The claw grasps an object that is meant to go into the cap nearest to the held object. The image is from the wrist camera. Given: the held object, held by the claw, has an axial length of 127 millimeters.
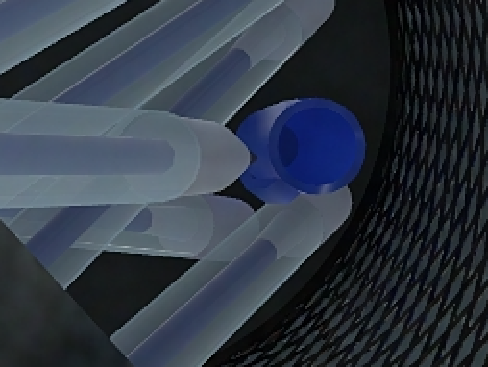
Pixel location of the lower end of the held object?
(254, 158)
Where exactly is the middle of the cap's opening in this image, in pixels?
(316, 146)
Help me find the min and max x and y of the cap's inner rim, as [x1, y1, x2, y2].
[277, 107, 356, 185]
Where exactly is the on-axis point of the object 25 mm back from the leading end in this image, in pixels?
(157, 156)
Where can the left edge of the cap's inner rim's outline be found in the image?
(277, 146)
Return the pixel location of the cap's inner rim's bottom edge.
(317, 185)
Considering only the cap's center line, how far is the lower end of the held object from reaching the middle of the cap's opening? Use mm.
Hard to tell from nearly end-on: roughly 0 to 14 mm. A look from the side would help.
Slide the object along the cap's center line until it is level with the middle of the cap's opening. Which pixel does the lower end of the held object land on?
(251, 157)
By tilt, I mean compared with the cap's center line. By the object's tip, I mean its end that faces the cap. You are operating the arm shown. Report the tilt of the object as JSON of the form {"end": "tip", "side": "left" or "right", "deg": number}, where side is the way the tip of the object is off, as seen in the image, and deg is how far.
{"end": "tip", "side": "right", "deg": 25}
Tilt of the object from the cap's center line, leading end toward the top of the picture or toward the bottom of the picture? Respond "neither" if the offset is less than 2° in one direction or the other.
neither
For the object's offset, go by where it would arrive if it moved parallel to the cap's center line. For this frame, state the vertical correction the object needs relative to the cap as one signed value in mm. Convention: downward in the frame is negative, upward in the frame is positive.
+1.1 mm
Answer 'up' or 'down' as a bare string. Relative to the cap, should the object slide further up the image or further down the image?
up
